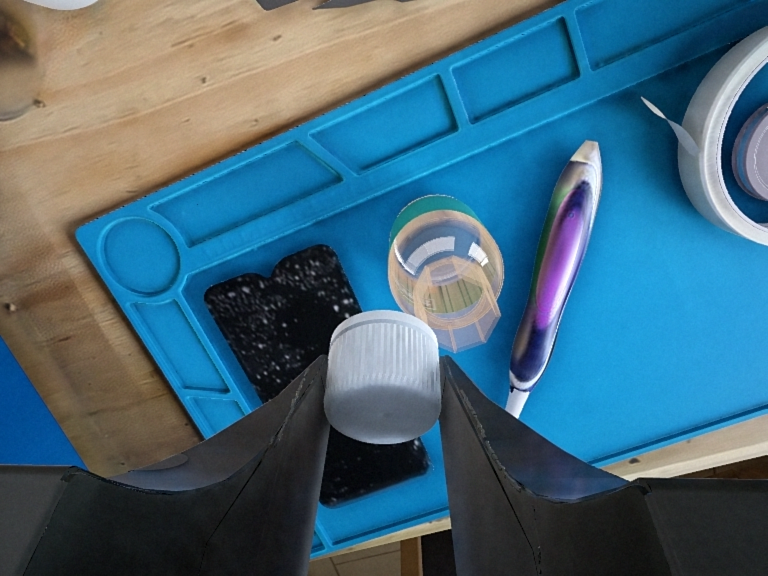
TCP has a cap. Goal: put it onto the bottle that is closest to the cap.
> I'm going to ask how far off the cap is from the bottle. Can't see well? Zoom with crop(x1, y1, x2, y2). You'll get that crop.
crop(230, 170, 600, 540)
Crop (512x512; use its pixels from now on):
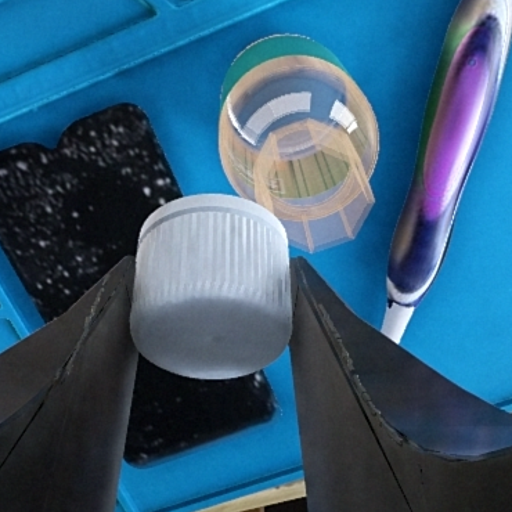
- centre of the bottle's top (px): [315, 200]
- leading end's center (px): [213, 244]
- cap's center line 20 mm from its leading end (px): [210, 324]
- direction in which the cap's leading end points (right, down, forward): [0.02, -0.69, 0.72]
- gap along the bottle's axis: 10 mm
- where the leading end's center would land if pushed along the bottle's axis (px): [214, 225]
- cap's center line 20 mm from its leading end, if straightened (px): [210, 292]
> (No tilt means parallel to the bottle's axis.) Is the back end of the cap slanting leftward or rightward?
It slants leftward.
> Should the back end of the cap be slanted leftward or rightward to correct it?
It should be slanted rightward.
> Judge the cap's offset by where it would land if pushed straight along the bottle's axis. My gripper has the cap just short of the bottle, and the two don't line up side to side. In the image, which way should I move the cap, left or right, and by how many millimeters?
Right, 23 mm
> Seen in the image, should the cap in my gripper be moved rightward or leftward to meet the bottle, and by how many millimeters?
Rightward, 23 mm
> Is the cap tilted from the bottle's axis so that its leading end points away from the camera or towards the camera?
towards
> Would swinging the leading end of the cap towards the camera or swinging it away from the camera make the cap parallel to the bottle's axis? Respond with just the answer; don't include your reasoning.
away
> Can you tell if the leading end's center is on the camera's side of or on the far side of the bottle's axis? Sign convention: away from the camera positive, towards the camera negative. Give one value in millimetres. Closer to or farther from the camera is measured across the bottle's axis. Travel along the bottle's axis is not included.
4
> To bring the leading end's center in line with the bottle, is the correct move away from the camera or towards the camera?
towards
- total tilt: 24 degrees
